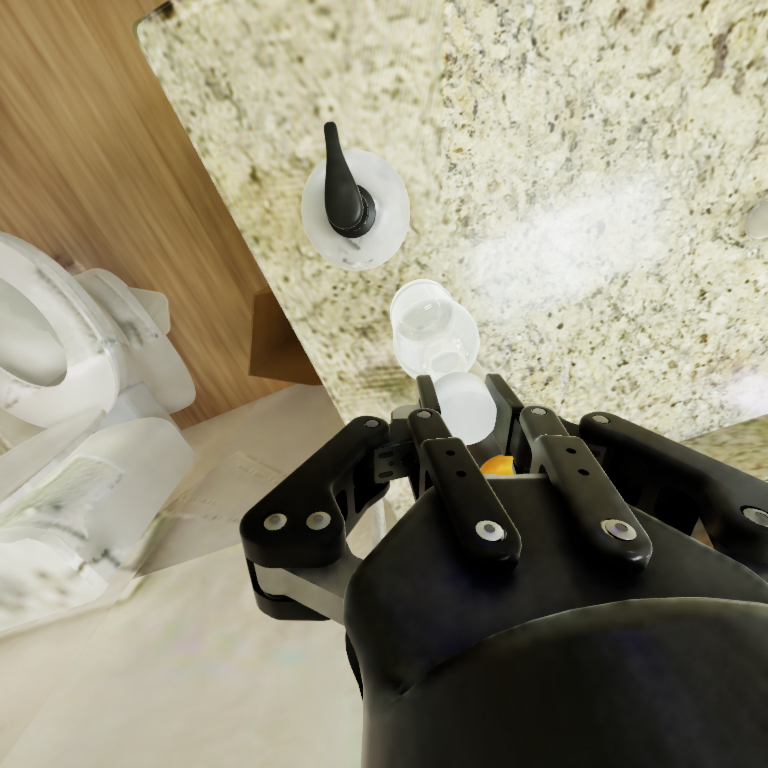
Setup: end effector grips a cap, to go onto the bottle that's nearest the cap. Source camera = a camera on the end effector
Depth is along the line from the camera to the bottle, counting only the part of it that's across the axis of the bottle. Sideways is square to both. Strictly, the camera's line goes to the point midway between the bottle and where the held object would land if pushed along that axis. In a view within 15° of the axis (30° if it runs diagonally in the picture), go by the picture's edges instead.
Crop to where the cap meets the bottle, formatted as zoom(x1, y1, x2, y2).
zoom(360, 320, 500, 460)
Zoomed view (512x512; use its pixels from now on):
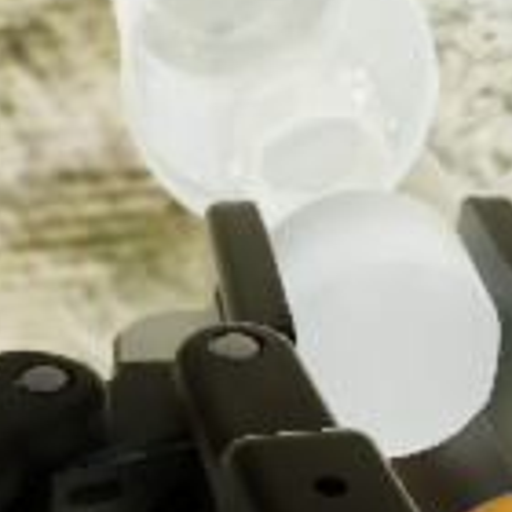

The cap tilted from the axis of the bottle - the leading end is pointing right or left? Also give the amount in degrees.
2 deg right

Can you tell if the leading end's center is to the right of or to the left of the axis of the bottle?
Left

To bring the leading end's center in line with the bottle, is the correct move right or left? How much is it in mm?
2.1 mm right

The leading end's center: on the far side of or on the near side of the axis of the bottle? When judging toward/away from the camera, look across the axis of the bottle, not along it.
Near side

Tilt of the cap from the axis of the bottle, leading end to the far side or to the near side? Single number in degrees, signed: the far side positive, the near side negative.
-3
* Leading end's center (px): [355, 288]
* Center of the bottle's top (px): [320, 174]
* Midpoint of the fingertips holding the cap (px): [350, 266]
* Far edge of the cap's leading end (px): [394, 372]
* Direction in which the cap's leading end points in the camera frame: [0.00, -0.46, 0.89]
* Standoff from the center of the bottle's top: 40.8 mm
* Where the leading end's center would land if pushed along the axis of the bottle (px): [305, 173]
